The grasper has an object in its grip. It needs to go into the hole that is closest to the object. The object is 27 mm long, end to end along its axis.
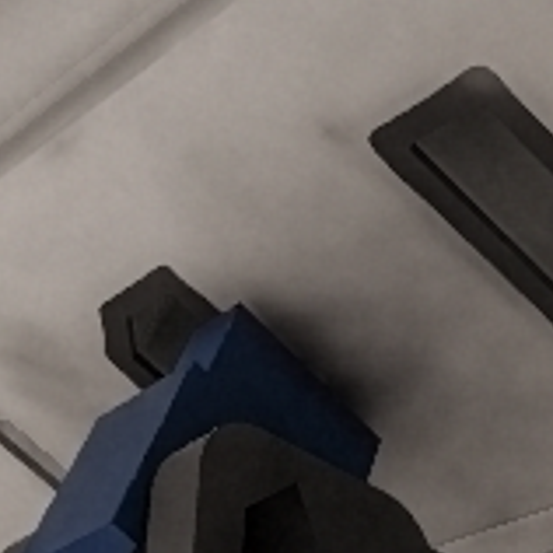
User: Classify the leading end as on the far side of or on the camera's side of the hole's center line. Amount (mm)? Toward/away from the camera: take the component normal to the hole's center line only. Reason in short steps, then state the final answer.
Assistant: Leading end at [280, 390], hole at [210, 380]
Gap along the axis ≈ 2.7 mm
Pushed straight in, it lands at [291, 366]
Its miss has a component of 48.2 px towards the camera
Scale that way ≈ 7.22 px/mm
Offset = 48.2 / 7.22 = 6.7 mm
=> camera's side, 6.7 mm
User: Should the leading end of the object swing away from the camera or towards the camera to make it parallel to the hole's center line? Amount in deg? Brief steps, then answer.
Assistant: Leading end at [280, 390]
10 mm back along its center line: [241, 476]
If it were straight, that would be at [236, 484]
The difference has a component of 8.4 px towards the camera
At about 7.3 px/mm, that's 8.4 / 7.3 = 1.2 mm
Its back end leans asin(1.2 / 10) = 7° that way, so its leading end points away from the camera
=> towards, 7°
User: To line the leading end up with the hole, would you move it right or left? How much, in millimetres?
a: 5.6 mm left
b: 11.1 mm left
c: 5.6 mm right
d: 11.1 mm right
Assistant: a
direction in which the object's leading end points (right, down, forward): [0.32, -0.57, 0.76]
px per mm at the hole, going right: 11.7
